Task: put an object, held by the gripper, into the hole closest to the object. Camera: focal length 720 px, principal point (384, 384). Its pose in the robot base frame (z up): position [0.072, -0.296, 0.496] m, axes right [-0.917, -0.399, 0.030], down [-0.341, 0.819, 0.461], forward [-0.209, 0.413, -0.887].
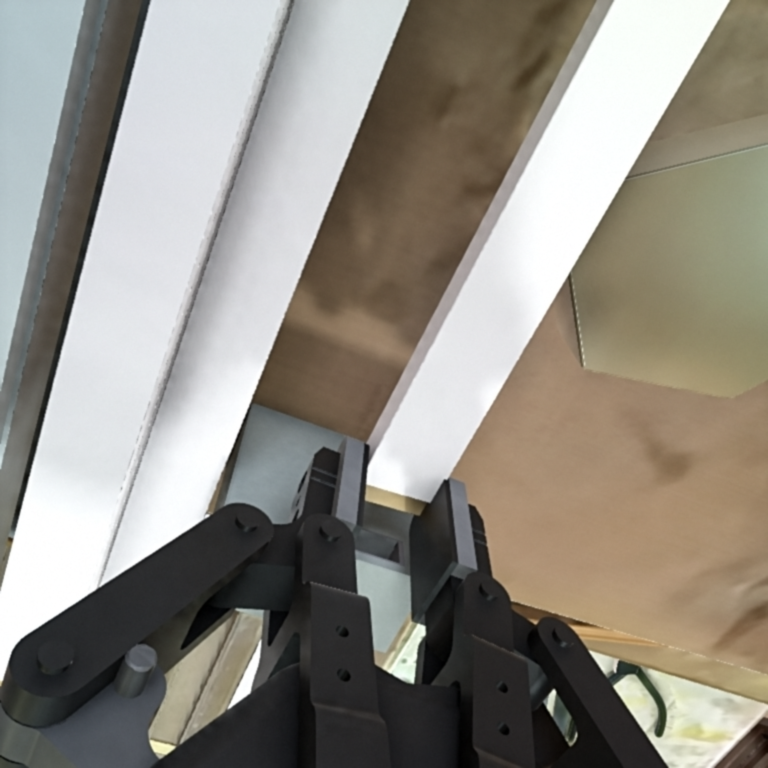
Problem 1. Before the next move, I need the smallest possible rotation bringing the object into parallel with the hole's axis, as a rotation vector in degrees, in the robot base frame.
[-1, 0, 1]

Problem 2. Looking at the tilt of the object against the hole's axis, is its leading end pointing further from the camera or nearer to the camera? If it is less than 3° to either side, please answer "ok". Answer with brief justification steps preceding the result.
If it were straight, the object would be seen about 57° from end-on
It's seen about 59° from end-on
Its rear end leans 59 - 57 = 2° further from the camera, so its leading end points nearer to the camera
=> ok

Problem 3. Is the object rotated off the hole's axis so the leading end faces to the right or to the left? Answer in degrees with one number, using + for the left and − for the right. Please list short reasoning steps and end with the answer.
Leading end at (384, 501)
50 mm back along its center line: (466, 352)
If it were straight, that would be at (463, 353)
The difference has a component of 3.1 px to the right
At about 3.94 px/mm, that's 3.1 / 3.94 = 0.8 mm
Its rear end leans asin(0.8 / 50) = 1° that way, so its leading end points to the left
=> 1

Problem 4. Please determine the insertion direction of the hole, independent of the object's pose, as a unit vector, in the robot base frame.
[0.00, 1.00, 0.00]

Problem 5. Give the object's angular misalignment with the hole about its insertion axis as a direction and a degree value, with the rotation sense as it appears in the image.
anticlockwise 6 deg

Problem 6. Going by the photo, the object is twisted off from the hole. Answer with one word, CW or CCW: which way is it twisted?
CCW

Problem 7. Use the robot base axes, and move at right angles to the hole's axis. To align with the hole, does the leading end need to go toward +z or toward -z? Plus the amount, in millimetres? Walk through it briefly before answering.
Move to the right ≈ -0.3 mm, along [-0.95, 0.00, 0.31]
Move further from the camera ≈ 1.6 mm, along [-0.31, 0.00, -0.95]
z: -0.3 × 0.31 + 1.6 × -0.95 = -1.6 mm
=> -z, 1.6 mm

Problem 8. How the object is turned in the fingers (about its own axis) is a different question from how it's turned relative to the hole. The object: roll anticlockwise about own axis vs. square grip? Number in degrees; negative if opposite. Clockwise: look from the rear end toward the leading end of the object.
8

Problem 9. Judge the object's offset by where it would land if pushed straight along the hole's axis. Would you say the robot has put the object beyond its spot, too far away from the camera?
No

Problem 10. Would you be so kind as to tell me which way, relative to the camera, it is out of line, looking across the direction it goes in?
Toward the camera

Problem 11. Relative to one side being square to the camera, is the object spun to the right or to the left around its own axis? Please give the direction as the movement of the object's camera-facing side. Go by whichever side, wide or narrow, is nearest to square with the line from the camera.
right
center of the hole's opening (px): (362, 540)
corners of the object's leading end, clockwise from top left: (347, 485), (418, 506), (421, 517), (348, 496)
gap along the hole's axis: 16.5 mm
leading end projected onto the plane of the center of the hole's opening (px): (361, 544)
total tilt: 2°
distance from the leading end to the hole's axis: 1.6 mm
